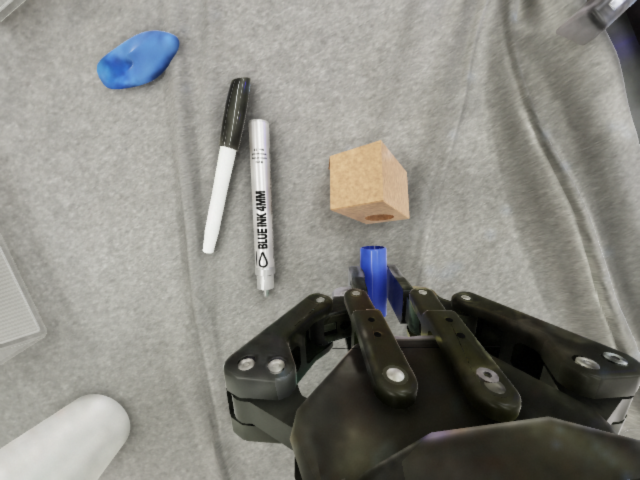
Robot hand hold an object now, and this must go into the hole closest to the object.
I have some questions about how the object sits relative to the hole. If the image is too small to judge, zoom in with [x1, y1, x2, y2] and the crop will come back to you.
[310, 190, 450, 330]
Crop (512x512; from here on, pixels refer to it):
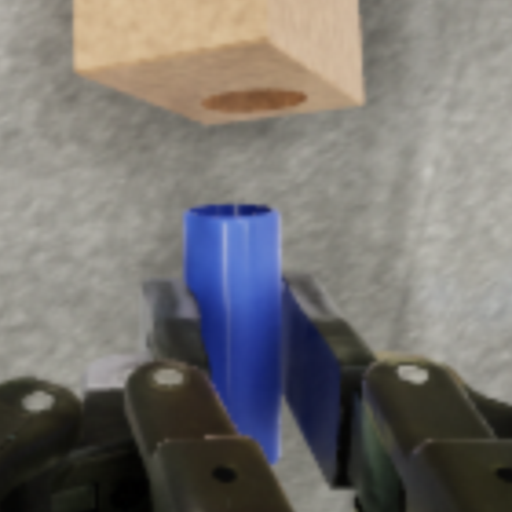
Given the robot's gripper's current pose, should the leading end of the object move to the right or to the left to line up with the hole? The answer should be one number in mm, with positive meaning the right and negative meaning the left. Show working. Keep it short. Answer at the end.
Leading end at (230, 210), hole at (253, 101)
Gap along the axis ≈ 20.4 mm
Pushed straight in, it lands at (226, 100)
Its miss has a component of 26.3 px to the left
Scale that way ≈ 5.53 px/mm
Offset = 26.3 / 5.53 = 4.8 mm
So: 4.8
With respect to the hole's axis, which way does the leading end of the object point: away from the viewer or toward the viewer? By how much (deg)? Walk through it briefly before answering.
If it were straight, the object would be seen about 84° from end-on
It's seen about 98° from end-on
Its back end leans 98 - 84 = 14° away from the viewer, so its leading end points toward the viewer
So: Toward, 14°
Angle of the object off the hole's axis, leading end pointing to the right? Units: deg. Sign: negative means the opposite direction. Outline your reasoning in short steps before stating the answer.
Leading end at (230, 210)
30 mm back along its center line: (233, 370)
If it were straight, that would be at (236, 378)
The difference has a component of 3.8 px to the left
At about 5.64 px/mm, that's 3.8 / 5.64 = 0.7 mm
Its back end leans asin(0.7 / 30) = 1° that way, so its leading end points to the right
So: 1
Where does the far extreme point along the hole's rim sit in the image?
(252, 112)
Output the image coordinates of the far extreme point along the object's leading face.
(231, 203)
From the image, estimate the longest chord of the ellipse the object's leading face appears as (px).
96 px
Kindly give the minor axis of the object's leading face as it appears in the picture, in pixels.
14 px
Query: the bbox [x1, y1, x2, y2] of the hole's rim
[200, 89, 307, 112]
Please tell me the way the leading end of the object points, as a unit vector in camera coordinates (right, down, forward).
[-0.04, -0.99, -0.11]
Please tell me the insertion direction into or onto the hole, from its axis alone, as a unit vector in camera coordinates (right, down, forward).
[-0.01, -0.99, 0.13]
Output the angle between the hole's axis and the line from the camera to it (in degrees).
78°
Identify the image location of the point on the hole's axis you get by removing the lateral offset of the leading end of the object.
(257, 210)
